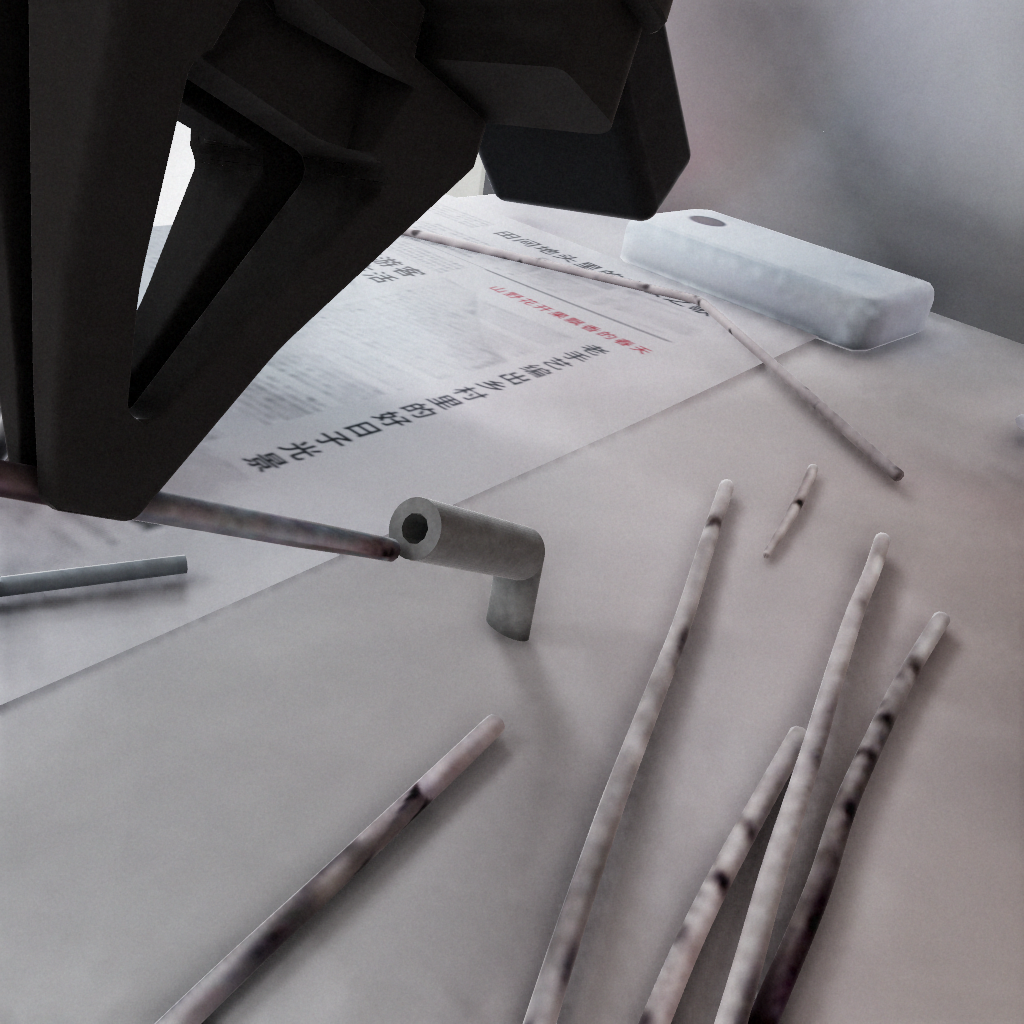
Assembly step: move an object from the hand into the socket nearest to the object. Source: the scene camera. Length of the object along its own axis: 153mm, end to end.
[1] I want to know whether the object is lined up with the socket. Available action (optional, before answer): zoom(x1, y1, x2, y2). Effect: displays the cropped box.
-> zoom(290, 460, 440, 610)
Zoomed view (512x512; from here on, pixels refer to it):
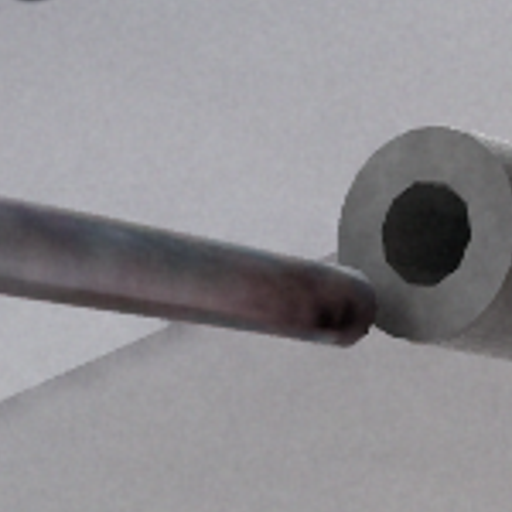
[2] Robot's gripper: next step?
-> Shift the object 5.3 mm up in the image and 3.4 mm toward the camera. Then guide it straight in.
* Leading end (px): (345, 308)
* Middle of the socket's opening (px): (425, 233)
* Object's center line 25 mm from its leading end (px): (71, 258)
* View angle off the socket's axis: 35°
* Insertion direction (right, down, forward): [0.49, 0.14, 0.86]
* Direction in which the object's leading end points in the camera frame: [0.48, 0.14, 0.87]
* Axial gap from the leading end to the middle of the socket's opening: 1.6 mm
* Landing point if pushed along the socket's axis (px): (361, 311)
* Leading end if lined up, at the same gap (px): (410, 229)
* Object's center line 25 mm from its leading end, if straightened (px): (68, 254)
